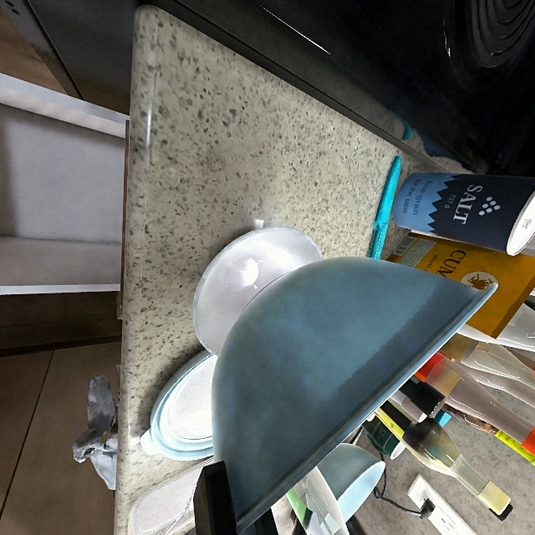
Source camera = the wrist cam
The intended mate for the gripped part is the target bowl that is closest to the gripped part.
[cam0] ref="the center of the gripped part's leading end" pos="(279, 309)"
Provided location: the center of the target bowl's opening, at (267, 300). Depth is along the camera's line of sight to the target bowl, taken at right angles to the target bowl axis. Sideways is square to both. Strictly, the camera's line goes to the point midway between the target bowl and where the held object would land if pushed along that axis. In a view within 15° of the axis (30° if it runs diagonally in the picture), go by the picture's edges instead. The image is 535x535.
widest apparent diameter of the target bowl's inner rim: 142 px
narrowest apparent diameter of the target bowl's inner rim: 104 px
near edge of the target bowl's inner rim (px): (221, 257)
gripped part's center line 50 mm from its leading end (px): (324, 362)
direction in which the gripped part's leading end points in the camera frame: [-0.57, -0.60, 0.57]
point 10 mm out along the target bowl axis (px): (273, 305)
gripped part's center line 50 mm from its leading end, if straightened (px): (324, 350)
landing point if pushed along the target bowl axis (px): (265, 296)
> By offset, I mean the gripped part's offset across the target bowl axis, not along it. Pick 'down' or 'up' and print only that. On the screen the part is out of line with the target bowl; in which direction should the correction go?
down
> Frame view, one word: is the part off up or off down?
up
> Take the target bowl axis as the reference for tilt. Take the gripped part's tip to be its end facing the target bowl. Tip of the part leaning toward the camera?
Yes
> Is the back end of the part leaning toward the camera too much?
No
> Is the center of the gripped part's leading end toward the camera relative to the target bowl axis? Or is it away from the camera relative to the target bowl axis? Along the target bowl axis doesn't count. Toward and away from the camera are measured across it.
toward
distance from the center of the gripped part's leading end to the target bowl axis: 5.1 mm
